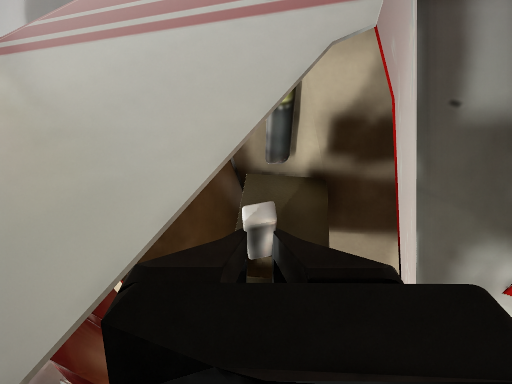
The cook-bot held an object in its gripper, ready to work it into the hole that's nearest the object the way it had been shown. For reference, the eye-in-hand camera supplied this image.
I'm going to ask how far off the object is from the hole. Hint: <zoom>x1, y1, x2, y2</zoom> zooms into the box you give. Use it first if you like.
<zoom>200, 180, 330, 310</zoom>
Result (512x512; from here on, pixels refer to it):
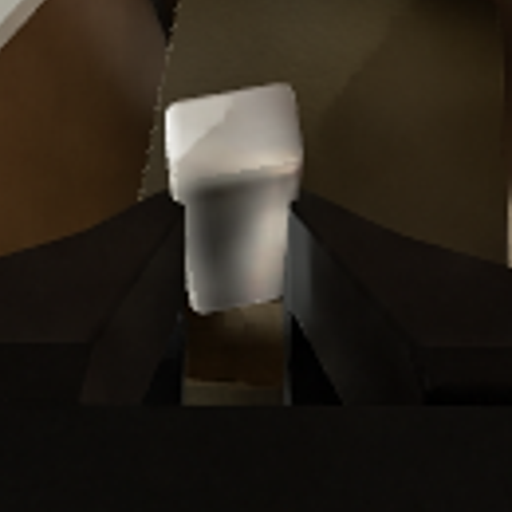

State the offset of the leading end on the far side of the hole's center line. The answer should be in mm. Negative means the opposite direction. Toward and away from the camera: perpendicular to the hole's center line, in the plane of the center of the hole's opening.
3.3

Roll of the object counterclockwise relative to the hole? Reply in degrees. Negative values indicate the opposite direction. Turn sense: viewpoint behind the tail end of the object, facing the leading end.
12

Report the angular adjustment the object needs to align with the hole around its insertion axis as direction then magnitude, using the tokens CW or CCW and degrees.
CW 12

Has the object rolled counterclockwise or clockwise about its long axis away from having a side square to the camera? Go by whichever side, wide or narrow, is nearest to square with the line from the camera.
Counterclockwise

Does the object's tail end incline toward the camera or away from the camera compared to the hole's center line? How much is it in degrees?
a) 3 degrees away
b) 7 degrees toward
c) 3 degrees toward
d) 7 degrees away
b

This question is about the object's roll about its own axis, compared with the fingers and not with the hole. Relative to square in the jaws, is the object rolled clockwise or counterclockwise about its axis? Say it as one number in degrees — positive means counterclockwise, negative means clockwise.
6

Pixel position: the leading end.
(230, 275)

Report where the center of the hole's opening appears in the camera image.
(230, 339)

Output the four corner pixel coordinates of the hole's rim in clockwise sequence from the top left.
(179, 294), (290, 303), (282, 387), (166, 377)

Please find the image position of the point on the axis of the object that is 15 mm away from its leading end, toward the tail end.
(229, 197)

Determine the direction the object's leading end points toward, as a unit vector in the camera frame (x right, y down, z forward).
[0.01, 0.62, 0.78]

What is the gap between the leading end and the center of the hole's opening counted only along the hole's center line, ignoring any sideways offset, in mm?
7.2

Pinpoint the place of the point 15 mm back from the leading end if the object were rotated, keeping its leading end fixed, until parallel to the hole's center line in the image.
(228, 183)

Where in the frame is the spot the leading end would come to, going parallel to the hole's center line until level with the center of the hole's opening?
(231, 314)
